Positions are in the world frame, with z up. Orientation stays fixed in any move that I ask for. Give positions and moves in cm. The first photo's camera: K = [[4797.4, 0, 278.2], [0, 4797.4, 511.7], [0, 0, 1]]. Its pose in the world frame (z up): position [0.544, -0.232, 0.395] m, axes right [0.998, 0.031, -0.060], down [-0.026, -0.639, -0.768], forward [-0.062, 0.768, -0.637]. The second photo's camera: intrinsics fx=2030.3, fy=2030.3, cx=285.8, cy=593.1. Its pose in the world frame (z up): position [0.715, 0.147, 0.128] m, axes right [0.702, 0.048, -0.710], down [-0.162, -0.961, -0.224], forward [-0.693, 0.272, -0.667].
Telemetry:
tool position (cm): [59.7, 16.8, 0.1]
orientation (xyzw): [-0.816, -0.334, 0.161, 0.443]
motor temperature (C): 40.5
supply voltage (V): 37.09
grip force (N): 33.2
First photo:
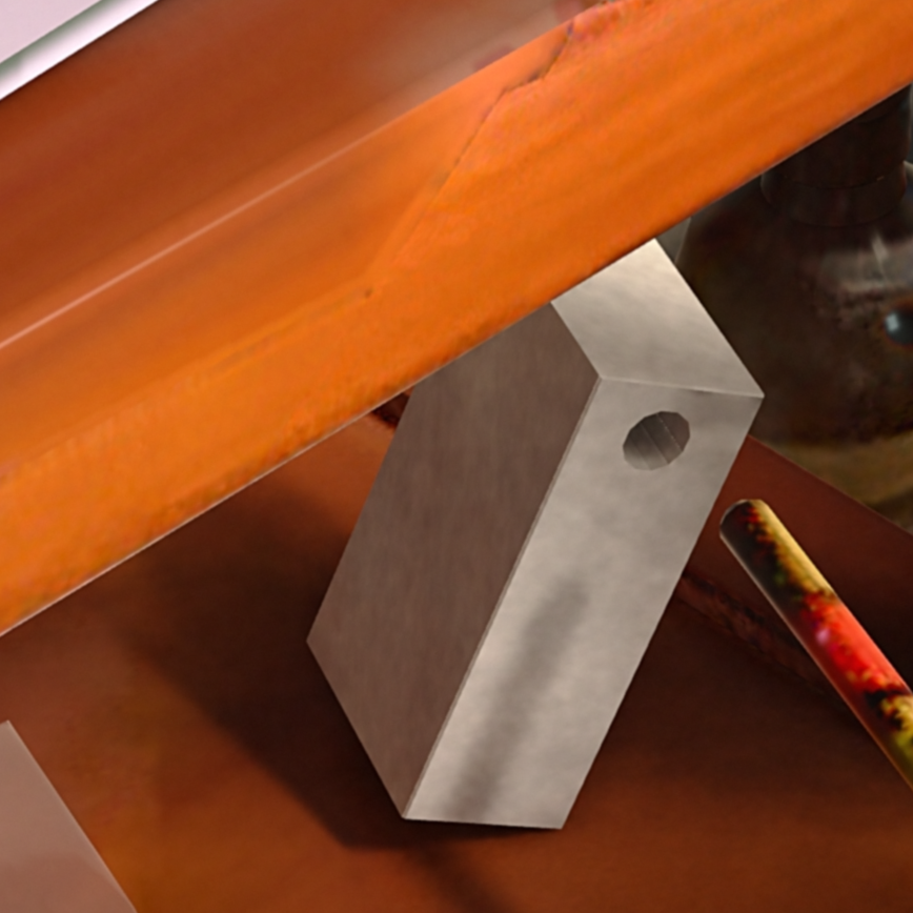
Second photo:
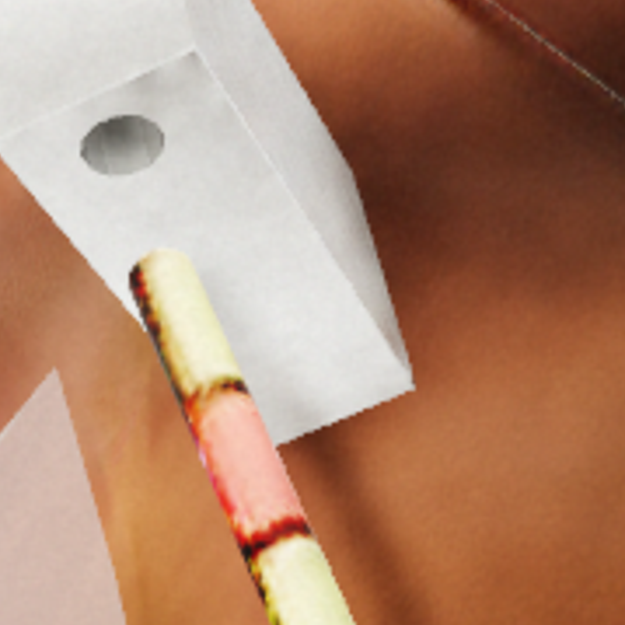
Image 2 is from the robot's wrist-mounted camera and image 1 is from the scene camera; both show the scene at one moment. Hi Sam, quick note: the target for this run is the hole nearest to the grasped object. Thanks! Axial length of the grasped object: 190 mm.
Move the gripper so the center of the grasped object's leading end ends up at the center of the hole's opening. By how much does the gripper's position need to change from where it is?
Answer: [-1.0, 1.8, -0.2]
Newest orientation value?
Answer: [-0.816, -0.334, 0.161, 0.443]
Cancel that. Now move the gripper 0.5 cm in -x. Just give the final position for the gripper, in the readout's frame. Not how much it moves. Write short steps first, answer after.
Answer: Now at [59.7, 16.8, 0.1]
Move by [-0.5, 0.0, 0.0]
x: 59.7 - 0.5 = 59.2
y: 16.8 + 0.0 = 16.8
z: 0.1 + 0.0 = 0.1
Answer: [59.2, 16.8, 0.1]
